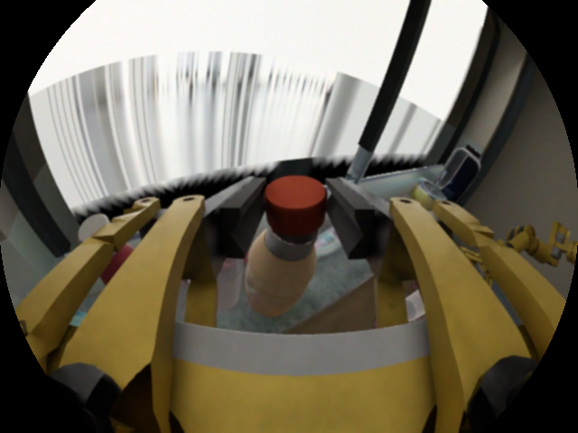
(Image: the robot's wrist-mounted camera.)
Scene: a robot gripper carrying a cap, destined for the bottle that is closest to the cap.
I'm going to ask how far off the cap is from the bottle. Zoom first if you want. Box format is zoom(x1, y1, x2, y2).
zoom(250, 170, 350, 270)
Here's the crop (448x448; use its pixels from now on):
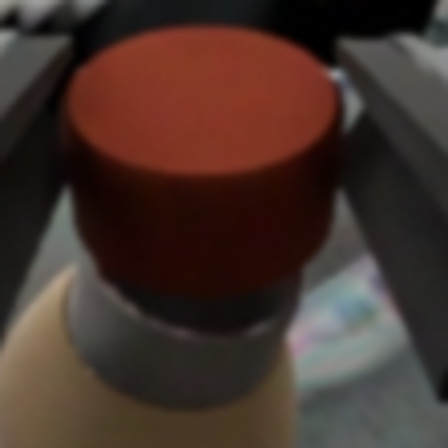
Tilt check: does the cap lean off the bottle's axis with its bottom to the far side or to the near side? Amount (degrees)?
Near side, 1 degree
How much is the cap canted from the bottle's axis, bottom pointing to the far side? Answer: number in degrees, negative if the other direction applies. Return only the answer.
-1
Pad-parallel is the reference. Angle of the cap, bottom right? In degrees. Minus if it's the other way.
1
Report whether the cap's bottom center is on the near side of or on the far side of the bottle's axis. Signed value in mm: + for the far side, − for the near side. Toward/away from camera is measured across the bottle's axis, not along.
3.8
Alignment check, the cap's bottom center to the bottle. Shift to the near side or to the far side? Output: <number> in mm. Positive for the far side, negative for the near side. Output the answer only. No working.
-3.8
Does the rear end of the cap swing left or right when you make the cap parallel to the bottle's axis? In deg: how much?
Right, 15 degrees
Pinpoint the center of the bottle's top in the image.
x=197, y=249
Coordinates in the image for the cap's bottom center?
x=203, y=202
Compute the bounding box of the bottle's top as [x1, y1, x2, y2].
[80, 169, 309, 345]
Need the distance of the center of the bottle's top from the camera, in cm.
13.7 cm
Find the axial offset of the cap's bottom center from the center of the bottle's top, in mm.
6.3 mm
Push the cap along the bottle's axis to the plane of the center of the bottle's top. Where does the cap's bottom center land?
x=194, y=230
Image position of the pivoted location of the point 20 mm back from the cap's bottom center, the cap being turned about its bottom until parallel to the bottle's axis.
x=237, y=100
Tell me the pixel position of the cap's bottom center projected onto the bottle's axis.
x=207, y=221
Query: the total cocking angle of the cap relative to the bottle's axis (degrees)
15 degrees
